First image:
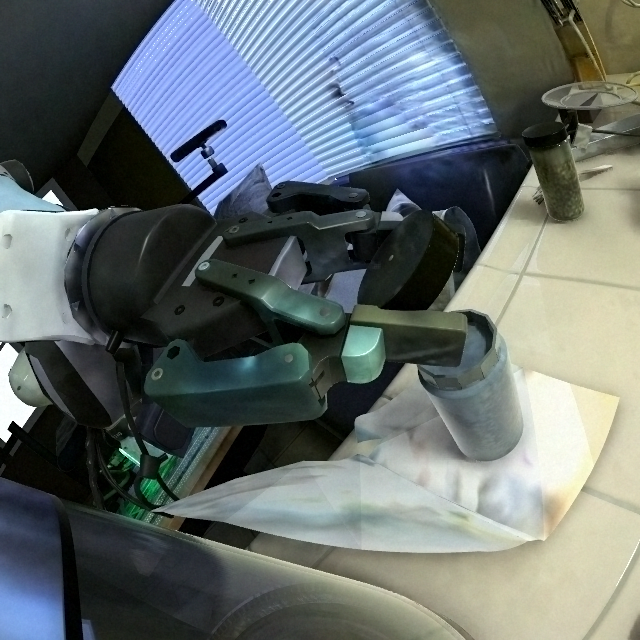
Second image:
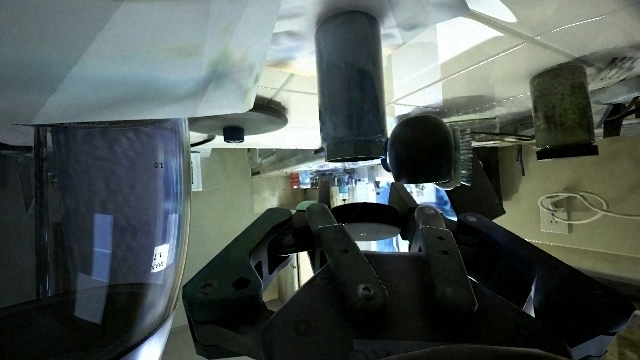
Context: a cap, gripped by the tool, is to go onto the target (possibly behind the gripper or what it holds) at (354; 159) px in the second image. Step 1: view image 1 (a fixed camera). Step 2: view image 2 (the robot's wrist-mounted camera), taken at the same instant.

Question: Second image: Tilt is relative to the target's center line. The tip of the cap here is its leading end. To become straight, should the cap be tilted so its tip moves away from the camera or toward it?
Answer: It should be tilted so its tip moves toward the camera.
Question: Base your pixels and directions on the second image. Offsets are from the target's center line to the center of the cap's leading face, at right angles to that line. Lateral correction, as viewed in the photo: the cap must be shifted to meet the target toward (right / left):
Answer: Left
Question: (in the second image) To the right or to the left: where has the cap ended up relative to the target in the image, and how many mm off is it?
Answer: To the right, 2.3 mm
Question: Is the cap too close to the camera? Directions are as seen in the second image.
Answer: Yes.
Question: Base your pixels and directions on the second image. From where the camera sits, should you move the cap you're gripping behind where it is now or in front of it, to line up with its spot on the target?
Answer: Behind
